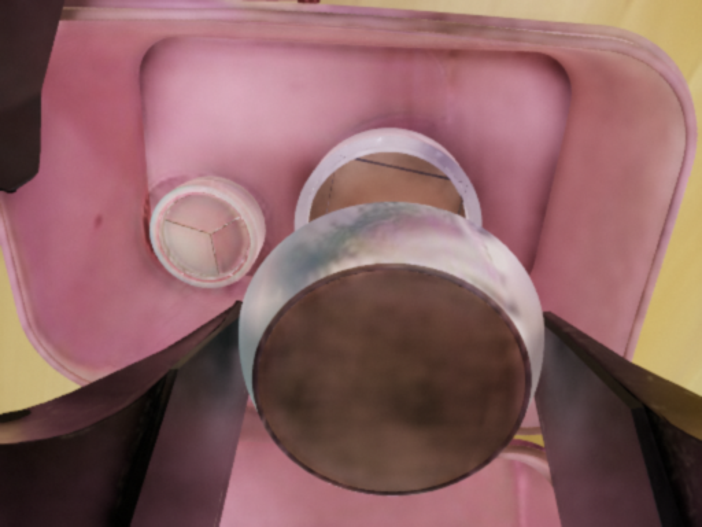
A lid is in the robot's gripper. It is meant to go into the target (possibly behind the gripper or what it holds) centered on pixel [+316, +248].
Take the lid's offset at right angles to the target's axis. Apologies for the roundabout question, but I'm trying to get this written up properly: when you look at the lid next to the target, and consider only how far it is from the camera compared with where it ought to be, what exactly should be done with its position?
Move it closer to the camera
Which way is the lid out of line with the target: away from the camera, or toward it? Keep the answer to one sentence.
It is out of line away from the camera.
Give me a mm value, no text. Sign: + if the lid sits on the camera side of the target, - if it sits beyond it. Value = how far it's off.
-14.1
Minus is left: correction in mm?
-22.9 mm
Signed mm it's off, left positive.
-22.9 mm
